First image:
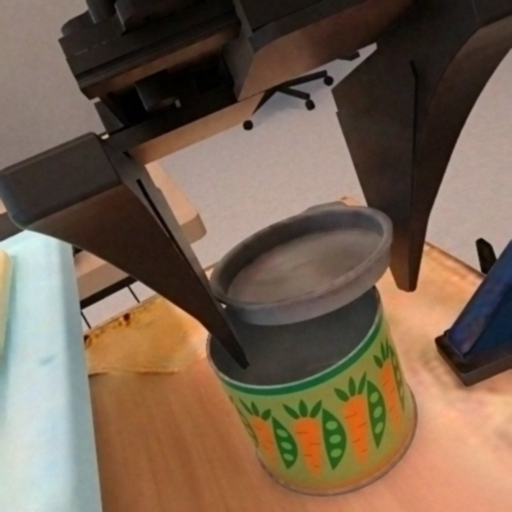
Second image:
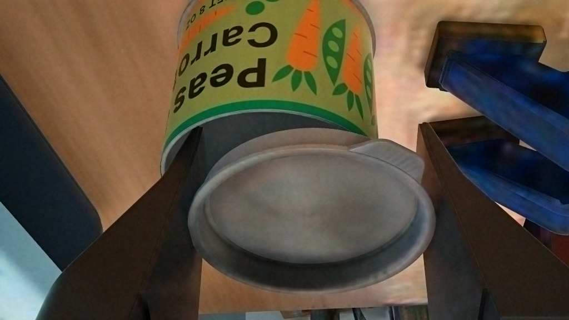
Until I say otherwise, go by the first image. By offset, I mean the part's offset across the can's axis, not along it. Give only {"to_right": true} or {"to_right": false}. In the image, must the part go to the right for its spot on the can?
{"to_right": false}

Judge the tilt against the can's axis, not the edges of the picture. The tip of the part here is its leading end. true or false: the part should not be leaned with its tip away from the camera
false

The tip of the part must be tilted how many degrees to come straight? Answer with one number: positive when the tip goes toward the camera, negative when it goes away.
-6°

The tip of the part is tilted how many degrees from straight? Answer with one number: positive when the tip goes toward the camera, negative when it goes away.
+6°

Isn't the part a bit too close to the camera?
No

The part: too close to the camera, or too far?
Too far
